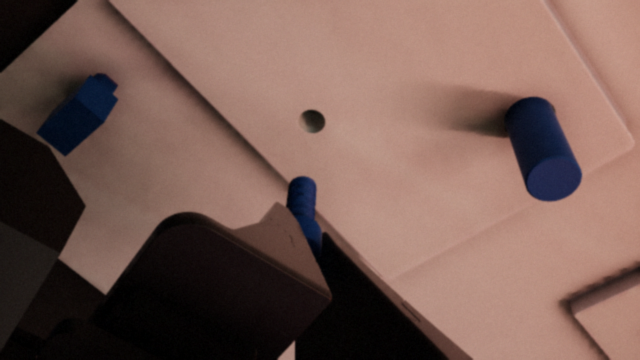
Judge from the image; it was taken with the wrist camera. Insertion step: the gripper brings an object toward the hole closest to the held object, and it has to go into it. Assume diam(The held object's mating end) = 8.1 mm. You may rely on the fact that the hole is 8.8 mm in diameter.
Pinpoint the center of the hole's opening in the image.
[311, 121]

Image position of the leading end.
[302, 187]

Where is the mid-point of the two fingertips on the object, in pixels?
[299, 230]

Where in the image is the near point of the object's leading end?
[304, 175]

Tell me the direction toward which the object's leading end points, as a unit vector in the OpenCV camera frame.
[0.04, -0.58, 0.81]

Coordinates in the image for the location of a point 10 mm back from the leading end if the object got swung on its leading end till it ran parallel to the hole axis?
[300, 208]

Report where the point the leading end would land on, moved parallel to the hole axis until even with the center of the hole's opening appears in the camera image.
[311, 115]

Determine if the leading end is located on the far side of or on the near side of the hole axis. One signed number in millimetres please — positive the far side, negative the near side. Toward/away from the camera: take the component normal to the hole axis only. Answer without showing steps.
-2.5

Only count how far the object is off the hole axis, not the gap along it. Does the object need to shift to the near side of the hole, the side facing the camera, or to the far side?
far

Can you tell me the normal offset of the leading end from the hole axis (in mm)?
2.6

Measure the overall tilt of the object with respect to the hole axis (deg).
1
